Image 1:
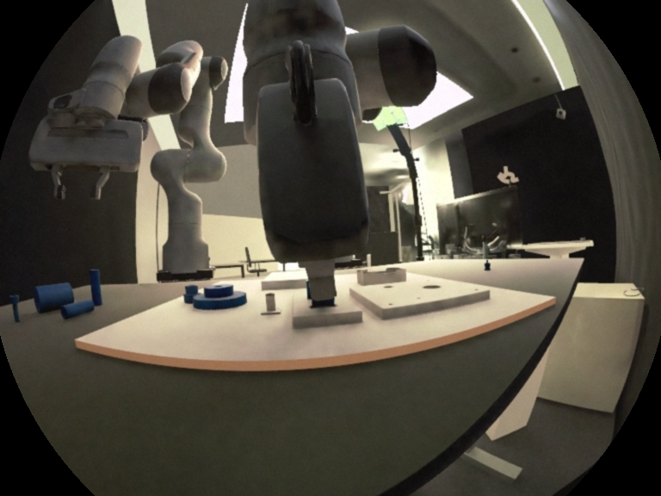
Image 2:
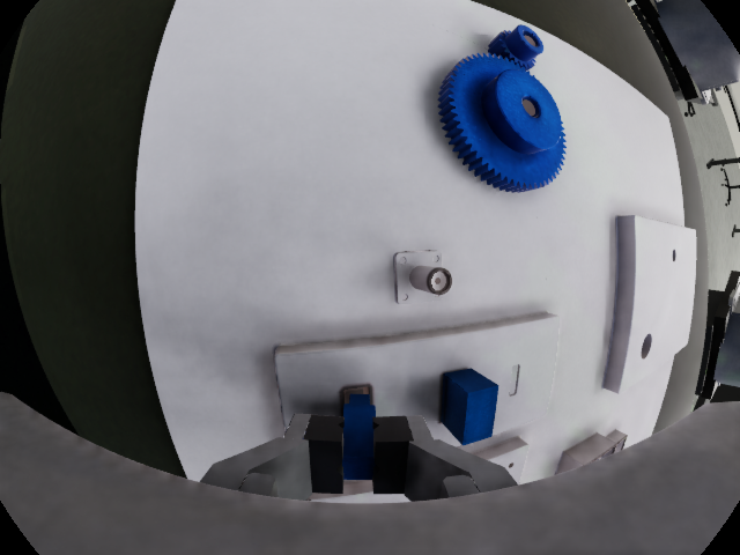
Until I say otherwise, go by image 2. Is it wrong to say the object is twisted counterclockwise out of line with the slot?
Yes
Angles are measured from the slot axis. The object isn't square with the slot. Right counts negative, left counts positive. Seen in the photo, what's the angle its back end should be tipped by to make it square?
-12°
